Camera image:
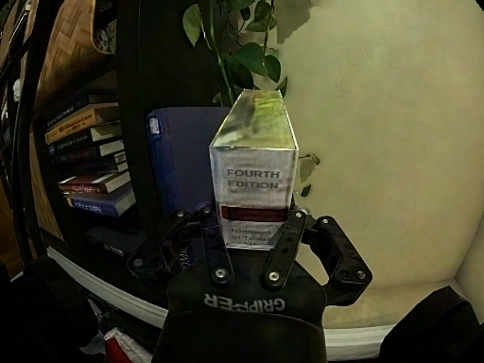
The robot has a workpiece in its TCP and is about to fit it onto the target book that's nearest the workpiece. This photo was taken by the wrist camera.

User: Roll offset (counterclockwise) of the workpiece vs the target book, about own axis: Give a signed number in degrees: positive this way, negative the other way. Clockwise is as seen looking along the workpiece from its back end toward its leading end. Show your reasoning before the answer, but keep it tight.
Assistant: Across its leading end, its midline runs from (233, 103) to (239, 249)
Matched to the target book, that would run from (238, 101) to (237, 263)
So it's rolled about 15° counterclockwise
Answer: 15

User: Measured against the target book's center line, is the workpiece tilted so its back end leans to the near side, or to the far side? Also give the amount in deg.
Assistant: far side, 11°
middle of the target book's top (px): (221, 195)
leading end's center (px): (237, 195)
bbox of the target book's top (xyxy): [169, 106, 244, 298]
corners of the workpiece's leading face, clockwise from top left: (244, 88), (245, 209), (231, 303), (208, 144)
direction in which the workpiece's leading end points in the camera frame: [-0.99, -0.05, 0.10]
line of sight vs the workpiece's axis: 83°
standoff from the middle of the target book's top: 35.6 mm
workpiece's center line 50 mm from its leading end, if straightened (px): (275, 196)
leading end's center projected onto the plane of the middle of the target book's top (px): (212, 194)
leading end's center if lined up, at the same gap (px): (244, 195)
